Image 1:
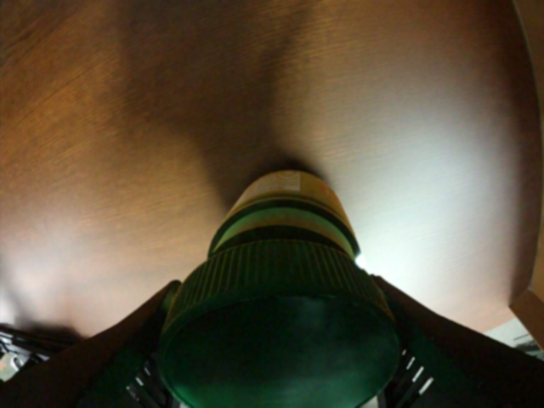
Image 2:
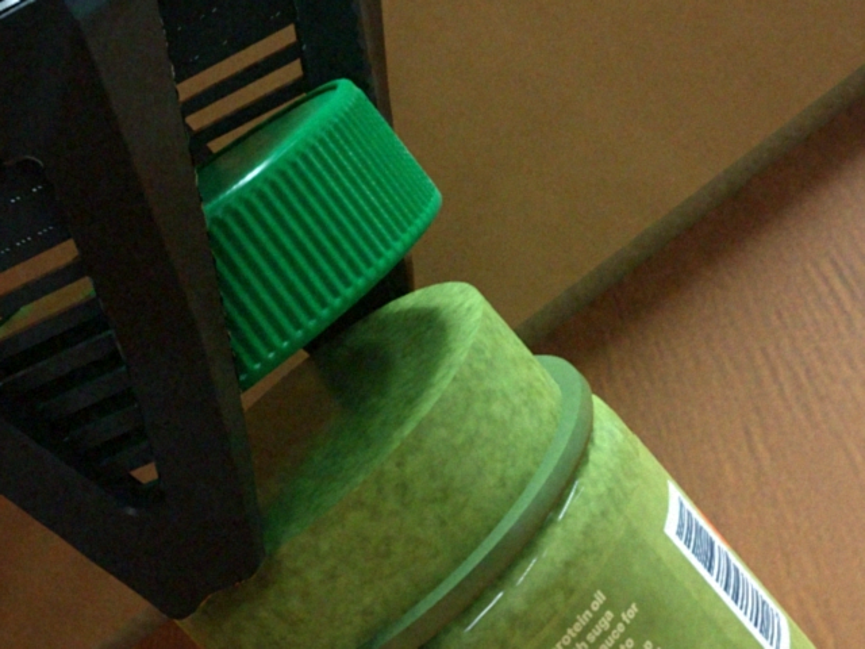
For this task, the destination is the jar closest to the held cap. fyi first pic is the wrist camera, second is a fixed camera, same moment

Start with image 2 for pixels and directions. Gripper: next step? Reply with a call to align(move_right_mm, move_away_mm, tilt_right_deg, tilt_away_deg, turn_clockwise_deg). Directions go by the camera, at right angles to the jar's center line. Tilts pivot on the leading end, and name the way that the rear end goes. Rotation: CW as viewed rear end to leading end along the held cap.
align(-0.8, 0.2, -5, -6, 0)

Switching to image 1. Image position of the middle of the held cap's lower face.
(277, 333)

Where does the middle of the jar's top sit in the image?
(281, 302)

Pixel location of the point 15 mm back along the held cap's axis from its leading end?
(280, 370)

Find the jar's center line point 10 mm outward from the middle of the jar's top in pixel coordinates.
(278, 320)

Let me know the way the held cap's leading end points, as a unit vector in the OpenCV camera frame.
[-0.03, -0.32, 0.95]

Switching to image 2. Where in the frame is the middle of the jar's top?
(307, 433)

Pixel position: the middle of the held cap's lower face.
(237, 347)

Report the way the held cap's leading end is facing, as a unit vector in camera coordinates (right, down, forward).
[0.59, 0.79, 0.19]

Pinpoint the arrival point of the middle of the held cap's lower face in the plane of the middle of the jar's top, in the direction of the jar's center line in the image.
(311, 429)

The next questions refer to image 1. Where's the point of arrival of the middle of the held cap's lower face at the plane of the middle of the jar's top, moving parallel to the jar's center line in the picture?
(281, 303)

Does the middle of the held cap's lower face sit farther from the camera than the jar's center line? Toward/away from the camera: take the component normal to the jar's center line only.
Yes

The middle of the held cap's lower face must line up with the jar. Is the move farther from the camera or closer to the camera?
Closer
